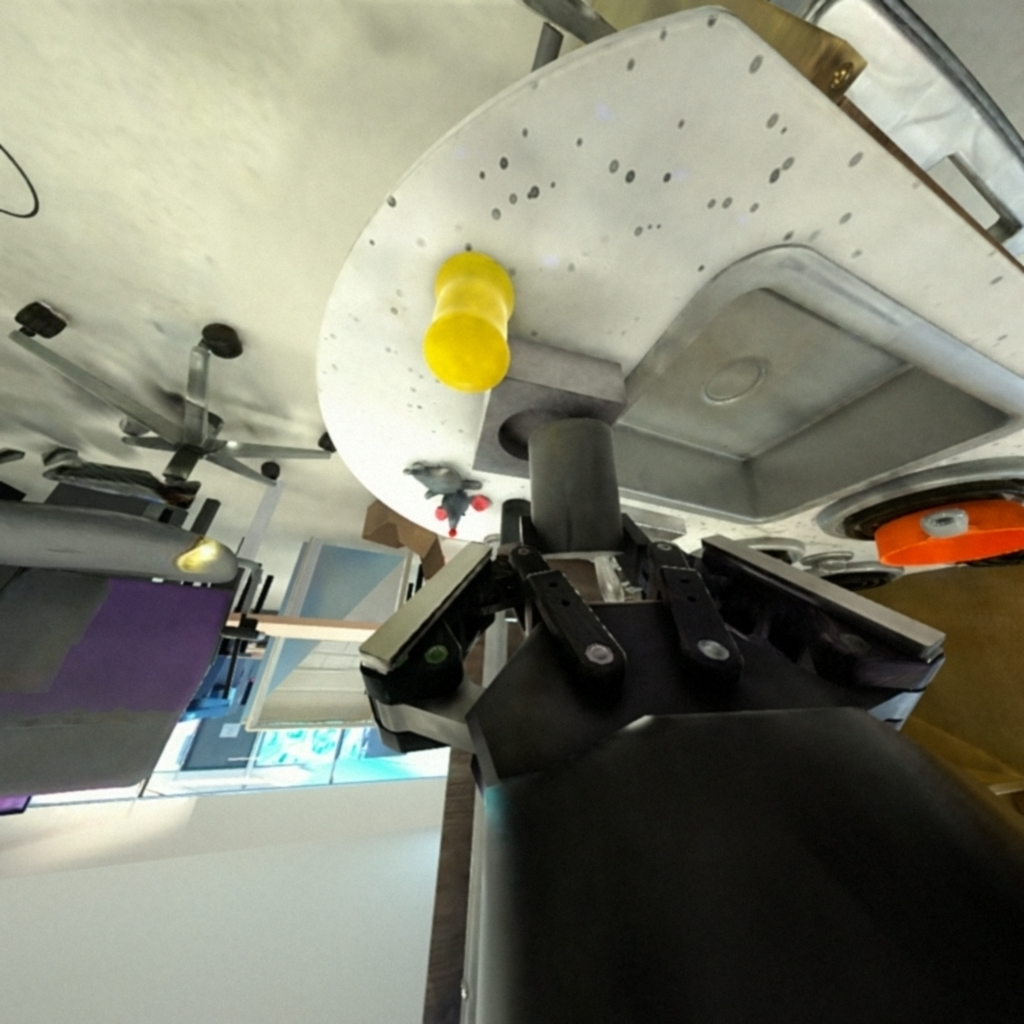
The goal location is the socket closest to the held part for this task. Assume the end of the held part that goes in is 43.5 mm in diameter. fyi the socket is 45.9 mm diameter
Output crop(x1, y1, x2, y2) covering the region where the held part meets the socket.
crop(410, 370, 690, 650)
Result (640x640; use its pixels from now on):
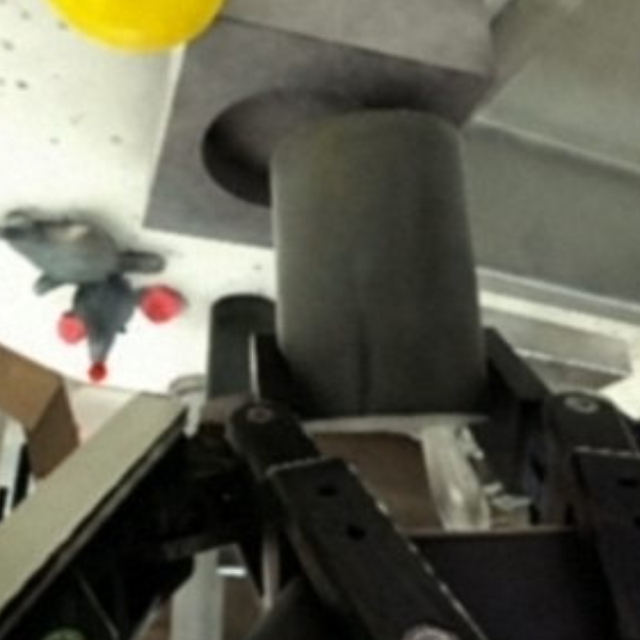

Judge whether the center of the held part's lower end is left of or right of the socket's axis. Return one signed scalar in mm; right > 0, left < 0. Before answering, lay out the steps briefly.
Leading end at (364, 155), socket at (293, 155)
Gap along the axis ≈ 7.7 mm
Pushed straight in, it lands at (363, 129)
Its miss has a component of 70.4 px right
Scale that way ≈ 4.18 px/mm
Offset = 70.4 / 4.18 = 16.8 mm
=> +16.8

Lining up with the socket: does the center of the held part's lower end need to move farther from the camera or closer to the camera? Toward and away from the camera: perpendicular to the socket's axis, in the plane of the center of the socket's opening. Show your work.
Leading end at (364, 155), socket at (293, 155)
Gap along the axis ≈ 7.7 mm
Pushed straight in, it lands at (363, 129)
Its miss has a component of 21.2 px closer to the camera
Scale that way ≈ 2.77 px/mm
Offset = 21.2 / 2.77 = 7.7 mm
=> farther

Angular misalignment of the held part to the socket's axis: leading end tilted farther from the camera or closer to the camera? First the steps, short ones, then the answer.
If it were straight, the held part would be seen about 51° from end-on
It's seen about 65° from end-on
Its rear end leans 65 - 51 = 14° farther from the camera, so its leading end points closer to the camera
=> closer

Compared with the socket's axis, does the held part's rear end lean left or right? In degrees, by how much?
right, 2°

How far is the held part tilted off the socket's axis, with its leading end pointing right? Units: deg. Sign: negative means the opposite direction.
-2

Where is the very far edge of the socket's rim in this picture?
(298, 209)

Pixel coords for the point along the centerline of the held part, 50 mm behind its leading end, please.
(381, 370)

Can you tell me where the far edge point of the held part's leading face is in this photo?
(360, 192)

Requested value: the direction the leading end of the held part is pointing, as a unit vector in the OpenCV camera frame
[-0.03, -0.98, 0.21]

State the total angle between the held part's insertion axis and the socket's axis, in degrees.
15°
